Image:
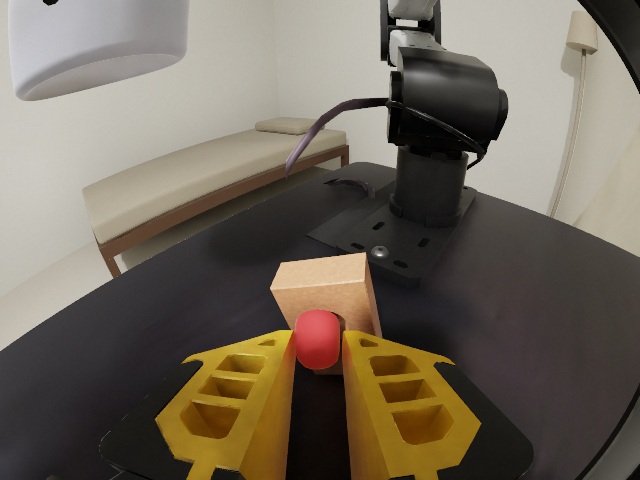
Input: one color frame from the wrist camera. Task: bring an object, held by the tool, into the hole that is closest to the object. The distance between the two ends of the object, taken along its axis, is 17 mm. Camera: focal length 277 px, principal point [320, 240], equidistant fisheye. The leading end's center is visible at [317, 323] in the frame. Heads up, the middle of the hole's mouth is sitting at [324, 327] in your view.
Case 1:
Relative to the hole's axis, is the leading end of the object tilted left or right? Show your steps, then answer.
Leading end at [317, 323]
10 mm back along its center line: [317, 344]
If it were straight, that would be at [312, 345]
The difference has a component of 4.3 px right
At about 2.92 px/mm, that's 4.3 / 2.92 = 1.5 mm
Its back end leans asin(1.5 / 10) = 9° that way, so its leading end points left
So: left
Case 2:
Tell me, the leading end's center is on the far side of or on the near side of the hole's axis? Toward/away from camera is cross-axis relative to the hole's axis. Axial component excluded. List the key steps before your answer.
Leading end at [317, 323], hole at [324, 327]
Gap along the axis ≈ 2.1 mm
Pushed straight in, it lands at [318, 319]
Its miss has a component of 6.1 px to the near side
Scale that way ≈ 1.64 px/mm
Offset = 6.1 / 1.64 = 3.7 mm
So: near side
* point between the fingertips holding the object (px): [317, 341]
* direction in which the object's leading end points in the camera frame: [0.00, -0.50, 0.87]
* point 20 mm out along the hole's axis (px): [315, 371]
